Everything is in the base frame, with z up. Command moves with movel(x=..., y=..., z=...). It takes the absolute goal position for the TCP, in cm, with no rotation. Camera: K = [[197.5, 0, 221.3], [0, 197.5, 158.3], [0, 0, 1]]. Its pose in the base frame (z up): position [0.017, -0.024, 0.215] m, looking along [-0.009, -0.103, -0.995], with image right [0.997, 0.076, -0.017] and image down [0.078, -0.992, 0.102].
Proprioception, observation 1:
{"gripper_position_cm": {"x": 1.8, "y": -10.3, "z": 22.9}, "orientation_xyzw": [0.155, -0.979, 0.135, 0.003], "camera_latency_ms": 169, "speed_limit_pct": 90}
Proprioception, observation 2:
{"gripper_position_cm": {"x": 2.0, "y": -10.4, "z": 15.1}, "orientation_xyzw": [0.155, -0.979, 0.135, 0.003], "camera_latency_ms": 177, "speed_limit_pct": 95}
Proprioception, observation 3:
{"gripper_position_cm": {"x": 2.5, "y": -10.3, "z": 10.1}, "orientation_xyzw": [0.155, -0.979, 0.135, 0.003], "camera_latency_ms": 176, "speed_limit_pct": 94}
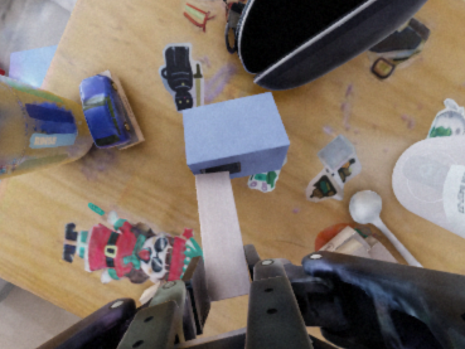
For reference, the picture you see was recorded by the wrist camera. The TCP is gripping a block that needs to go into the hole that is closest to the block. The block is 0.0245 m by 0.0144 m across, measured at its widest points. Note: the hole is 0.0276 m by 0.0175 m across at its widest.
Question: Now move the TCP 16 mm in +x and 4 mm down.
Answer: movel(x=4.1, y=-10.3, z=9.7)
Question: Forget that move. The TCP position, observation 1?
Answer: {"x": 1.8, "y": -10.3, "z": 22.9}
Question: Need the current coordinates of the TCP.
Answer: {"x": 2.5, "y": -10.3, "z": 10.1}
